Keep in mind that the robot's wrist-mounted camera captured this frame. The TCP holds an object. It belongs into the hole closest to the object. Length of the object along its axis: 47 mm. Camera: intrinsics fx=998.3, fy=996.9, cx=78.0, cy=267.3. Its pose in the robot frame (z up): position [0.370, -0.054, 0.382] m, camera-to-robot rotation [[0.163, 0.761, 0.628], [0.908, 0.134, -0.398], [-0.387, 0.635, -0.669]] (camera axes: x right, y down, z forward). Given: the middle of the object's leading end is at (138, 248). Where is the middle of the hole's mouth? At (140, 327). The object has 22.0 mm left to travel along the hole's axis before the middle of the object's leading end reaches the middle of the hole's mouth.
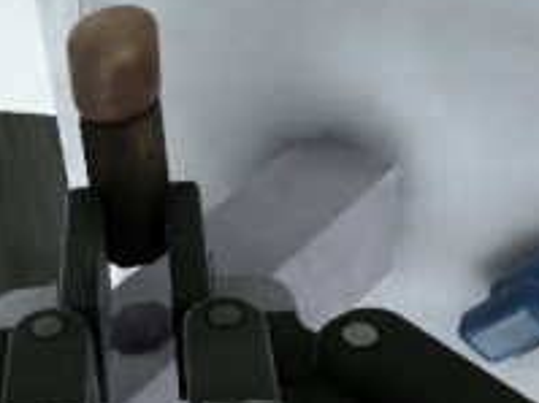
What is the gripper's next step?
Move the object 2 mm left and 2 mm to the far side. Then slide it straight in.
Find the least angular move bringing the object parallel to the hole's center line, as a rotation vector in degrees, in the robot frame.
[0, 0, 0]
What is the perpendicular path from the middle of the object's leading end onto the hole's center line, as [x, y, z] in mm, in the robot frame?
[0.0, -2.8, -0.6]
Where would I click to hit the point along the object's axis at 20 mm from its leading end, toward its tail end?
(125, 162)
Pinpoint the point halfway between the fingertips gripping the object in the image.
(136, 229)
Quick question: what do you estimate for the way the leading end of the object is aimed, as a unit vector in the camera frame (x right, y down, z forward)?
[0.15, 0.76, 0.63]
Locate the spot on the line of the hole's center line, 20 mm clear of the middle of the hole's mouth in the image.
(127, 253)
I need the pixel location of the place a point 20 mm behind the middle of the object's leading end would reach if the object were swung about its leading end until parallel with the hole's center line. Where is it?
(124, 162)
